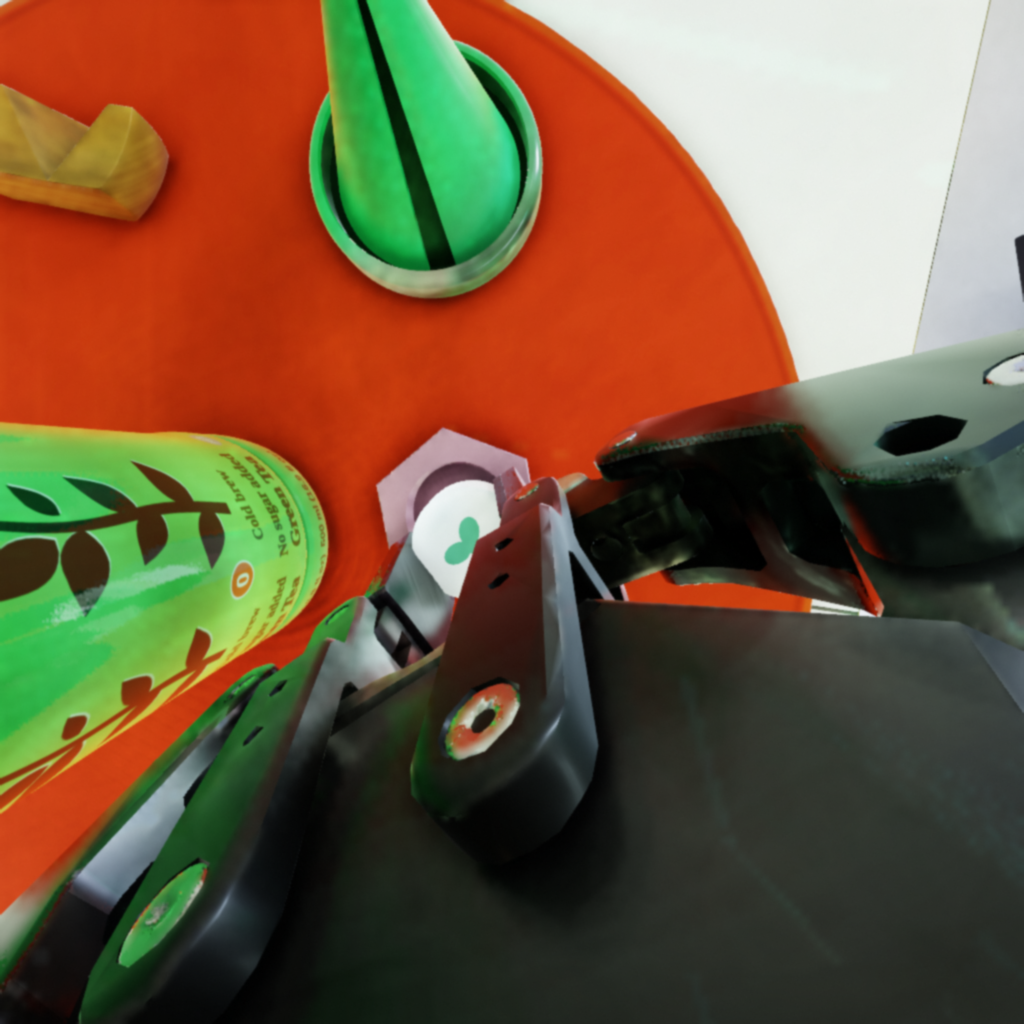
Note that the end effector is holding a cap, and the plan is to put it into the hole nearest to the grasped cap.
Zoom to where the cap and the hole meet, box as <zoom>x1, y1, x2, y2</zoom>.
<zoom>320, 390, 600, 670</zoom>
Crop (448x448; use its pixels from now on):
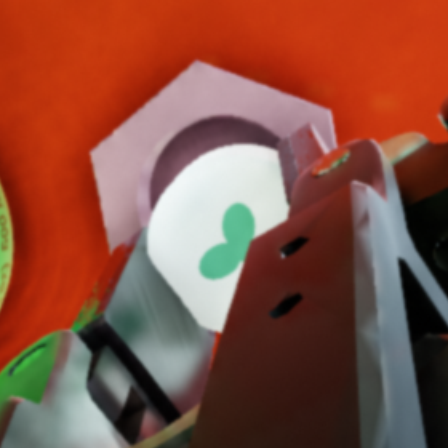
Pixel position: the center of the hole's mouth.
(221, 200)
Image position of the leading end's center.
(246, 226)
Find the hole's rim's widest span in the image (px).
171 px
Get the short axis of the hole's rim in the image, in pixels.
167 px
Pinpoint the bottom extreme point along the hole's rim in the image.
(222, 284)
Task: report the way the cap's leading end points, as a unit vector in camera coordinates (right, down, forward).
[-0.01, -0.18, 0.98]
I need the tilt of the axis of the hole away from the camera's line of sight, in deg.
10 degrees
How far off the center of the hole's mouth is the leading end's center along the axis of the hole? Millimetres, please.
Can't tell exactly from nearly end-on: about 0 to 15 mm. A side view would settle it.
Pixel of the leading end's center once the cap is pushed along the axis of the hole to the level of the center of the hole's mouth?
(248, 223)
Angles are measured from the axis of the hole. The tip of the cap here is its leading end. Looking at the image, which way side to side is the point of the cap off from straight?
Left
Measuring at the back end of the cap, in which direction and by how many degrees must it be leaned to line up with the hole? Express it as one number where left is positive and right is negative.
+2°
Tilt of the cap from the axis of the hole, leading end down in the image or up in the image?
Up
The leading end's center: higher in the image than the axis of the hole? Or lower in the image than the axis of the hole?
Lower
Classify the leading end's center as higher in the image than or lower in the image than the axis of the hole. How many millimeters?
Lower, 4.2 mm
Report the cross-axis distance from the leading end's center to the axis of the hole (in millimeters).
6.5 mm
